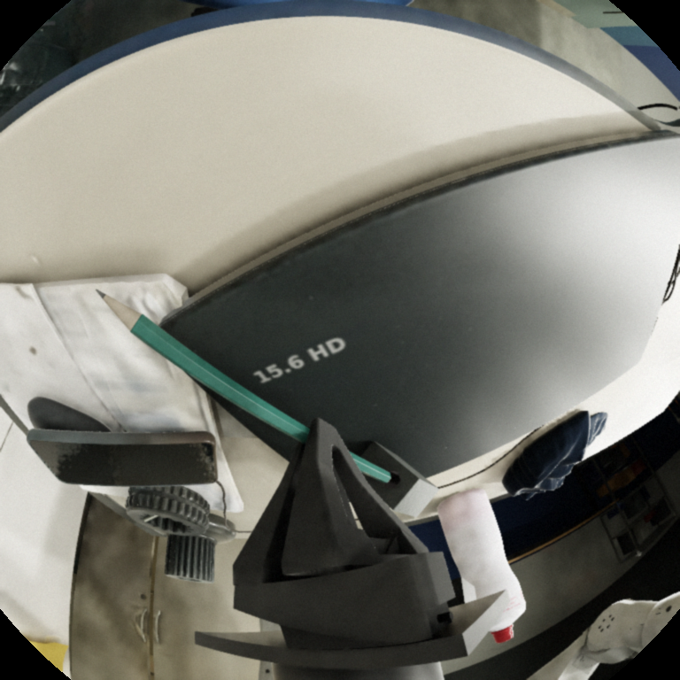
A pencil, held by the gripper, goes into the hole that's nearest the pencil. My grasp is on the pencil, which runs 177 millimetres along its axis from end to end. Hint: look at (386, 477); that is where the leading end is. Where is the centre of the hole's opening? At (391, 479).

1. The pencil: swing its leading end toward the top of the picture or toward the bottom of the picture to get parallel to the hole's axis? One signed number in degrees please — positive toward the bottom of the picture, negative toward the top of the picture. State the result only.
0
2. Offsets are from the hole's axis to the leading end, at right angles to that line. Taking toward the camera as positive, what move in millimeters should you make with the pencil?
-1.9 mm
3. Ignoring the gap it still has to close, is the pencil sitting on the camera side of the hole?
Yes
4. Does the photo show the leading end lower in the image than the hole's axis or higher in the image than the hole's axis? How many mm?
Lower, 0.3 mm
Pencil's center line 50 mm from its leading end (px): (337, 453)
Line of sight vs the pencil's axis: 33 deg
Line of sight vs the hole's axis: 32 deg
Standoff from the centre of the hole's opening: 8.9 mm
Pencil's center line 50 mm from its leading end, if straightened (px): (337, 453)
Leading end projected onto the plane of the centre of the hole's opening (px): (393, 480)
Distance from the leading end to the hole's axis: 1.9 mm
